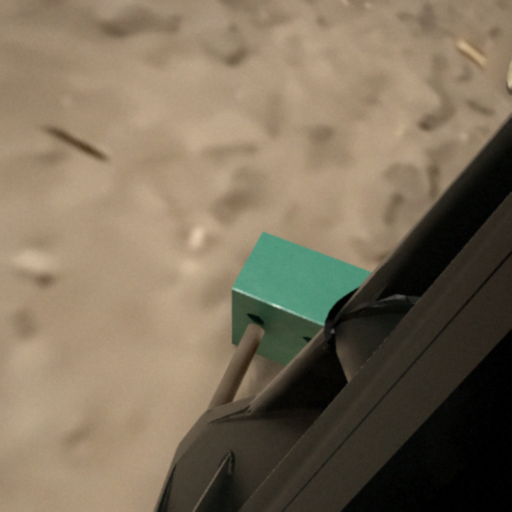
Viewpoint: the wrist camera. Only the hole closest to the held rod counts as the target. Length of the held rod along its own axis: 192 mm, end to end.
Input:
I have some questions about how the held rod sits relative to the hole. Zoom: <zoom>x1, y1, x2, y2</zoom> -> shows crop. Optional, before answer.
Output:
<zoom>210, 300, 310, 400</zoom>
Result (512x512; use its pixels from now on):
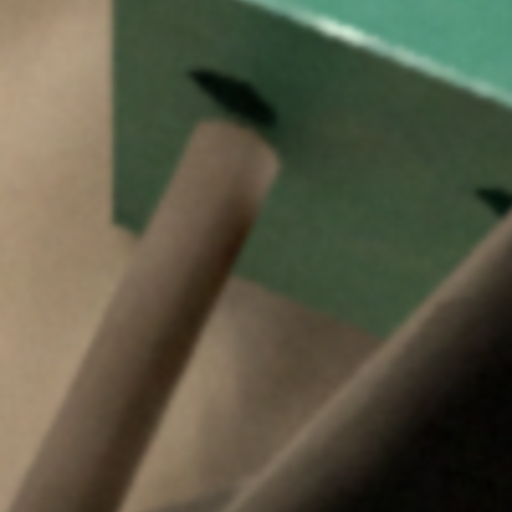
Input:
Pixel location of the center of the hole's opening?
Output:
(232, 94)
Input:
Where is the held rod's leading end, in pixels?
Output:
(246, 143)
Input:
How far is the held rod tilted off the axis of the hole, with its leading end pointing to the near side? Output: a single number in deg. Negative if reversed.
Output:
-2.8
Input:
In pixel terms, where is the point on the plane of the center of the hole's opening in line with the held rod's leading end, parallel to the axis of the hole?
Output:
(251, 134)
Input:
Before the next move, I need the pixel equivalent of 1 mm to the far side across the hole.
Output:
8.9
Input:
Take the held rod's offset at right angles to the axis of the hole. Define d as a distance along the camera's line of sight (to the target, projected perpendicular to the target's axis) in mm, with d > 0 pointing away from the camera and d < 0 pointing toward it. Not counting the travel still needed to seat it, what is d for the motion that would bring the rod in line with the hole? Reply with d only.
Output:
-3.0
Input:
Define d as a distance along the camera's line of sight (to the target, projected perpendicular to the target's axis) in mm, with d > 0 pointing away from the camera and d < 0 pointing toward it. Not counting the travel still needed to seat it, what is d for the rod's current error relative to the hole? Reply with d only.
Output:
3.0
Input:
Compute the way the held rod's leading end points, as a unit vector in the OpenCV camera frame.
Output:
[0.39, -0.72, 0.57]
